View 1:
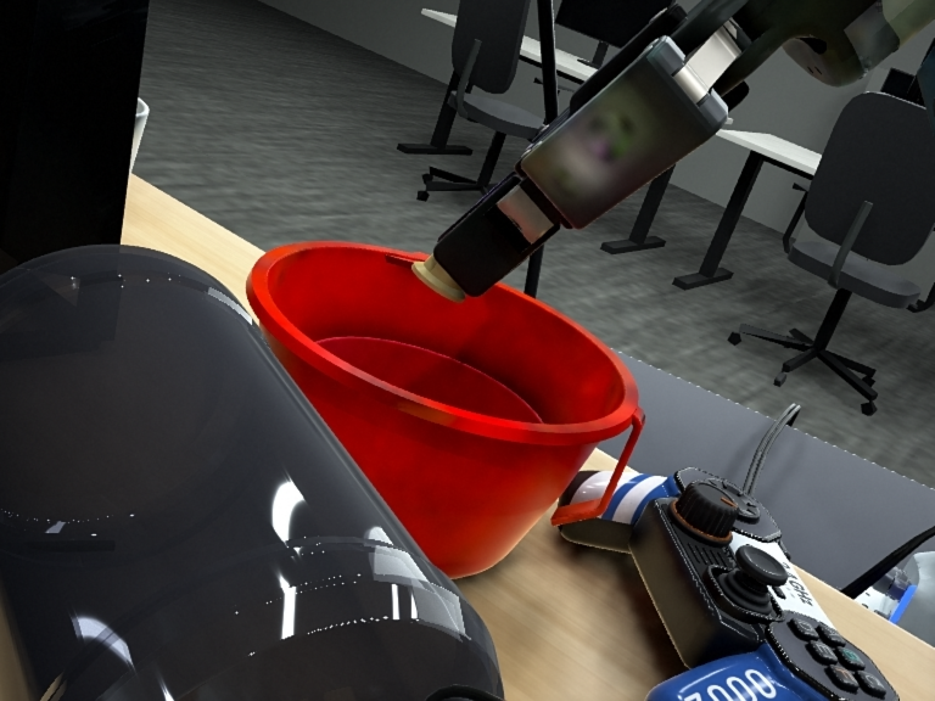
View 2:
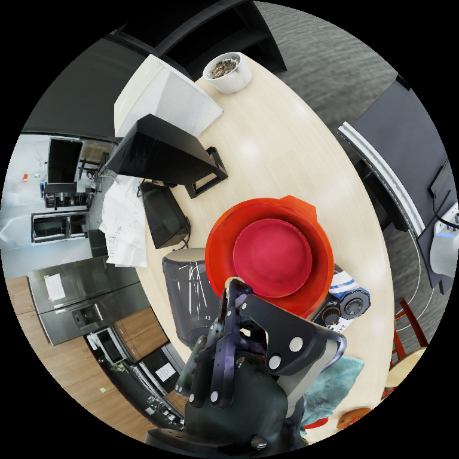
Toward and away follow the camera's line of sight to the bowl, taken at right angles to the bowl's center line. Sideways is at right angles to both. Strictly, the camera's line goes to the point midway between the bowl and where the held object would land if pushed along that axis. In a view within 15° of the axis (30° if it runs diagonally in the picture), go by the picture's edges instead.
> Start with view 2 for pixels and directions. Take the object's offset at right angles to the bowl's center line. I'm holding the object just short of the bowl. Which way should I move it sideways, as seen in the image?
Right.
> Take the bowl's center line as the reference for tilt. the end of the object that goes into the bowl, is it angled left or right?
left
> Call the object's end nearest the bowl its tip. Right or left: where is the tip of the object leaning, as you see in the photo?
left
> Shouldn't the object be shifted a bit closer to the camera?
Yes
